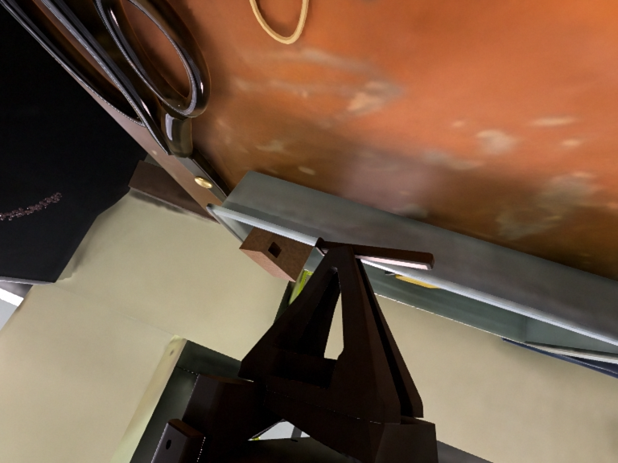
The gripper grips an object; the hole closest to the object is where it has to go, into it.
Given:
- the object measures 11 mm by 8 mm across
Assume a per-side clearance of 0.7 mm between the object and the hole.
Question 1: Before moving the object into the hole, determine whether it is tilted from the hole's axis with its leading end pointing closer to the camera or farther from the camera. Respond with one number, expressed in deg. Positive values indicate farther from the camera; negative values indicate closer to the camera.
2

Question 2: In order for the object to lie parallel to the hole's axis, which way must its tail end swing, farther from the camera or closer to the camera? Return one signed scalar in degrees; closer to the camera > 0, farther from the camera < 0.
-2

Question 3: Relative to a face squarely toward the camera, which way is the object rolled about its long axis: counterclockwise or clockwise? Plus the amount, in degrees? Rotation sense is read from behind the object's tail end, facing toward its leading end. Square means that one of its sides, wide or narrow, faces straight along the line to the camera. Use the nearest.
29 deg clockwise

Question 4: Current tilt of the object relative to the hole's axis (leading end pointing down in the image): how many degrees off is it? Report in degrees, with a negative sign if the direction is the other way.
-2

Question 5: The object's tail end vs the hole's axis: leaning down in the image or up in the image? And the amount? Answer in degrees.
2 deg down

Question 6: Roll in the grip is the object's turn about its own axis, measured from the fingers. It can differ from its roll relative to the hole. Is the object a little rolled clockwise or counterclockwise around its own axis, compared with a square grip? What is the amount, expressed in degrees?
6 deg clockwise

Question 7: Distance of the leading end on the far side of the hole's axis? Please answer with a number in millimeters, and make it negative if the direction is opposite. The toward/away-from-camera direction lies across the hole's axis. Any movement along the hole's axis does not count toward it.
-7
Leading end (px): (320, 246)
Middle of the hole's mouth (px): (275, 249)
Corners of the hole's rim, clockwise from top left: (273, 241), (282, 249), (276, 258), (267, 250)
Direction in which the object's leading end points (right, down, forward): [-0.70, -0.06, 0.71]
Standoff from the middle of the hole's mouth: 55 mm
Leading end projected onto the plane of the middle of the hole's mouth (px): (269, 241)
